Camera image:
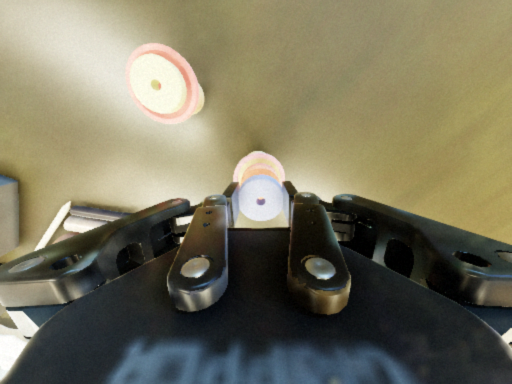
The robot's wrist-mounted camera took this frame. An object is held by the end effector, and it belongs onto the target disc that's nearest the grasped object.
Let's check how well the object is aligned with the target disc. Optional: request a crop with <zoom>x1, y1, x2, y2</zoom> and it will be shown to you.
<zoom>210, 150, 310, 250</zoom>
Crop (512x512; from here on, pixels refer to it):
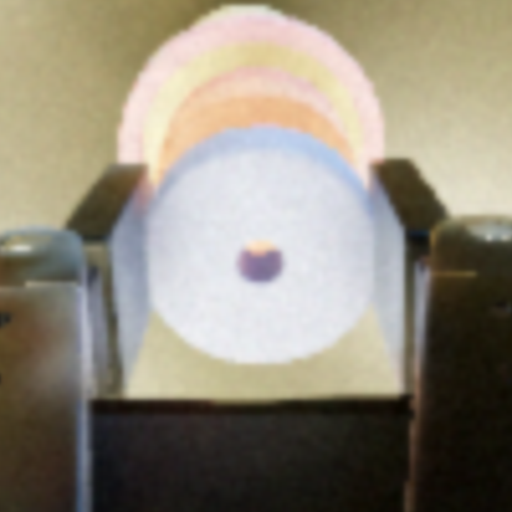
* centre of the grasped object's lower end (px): (260,232)
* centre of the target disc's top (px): (257,194)
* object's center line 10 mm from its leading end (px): (260,260)
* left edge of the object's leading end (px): (148,246)
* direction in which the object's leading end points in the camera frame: [0.02, -0.40, 0.91]
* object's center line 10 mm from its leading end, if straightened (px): (264,261)
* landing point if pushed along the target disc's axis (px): (254,194)
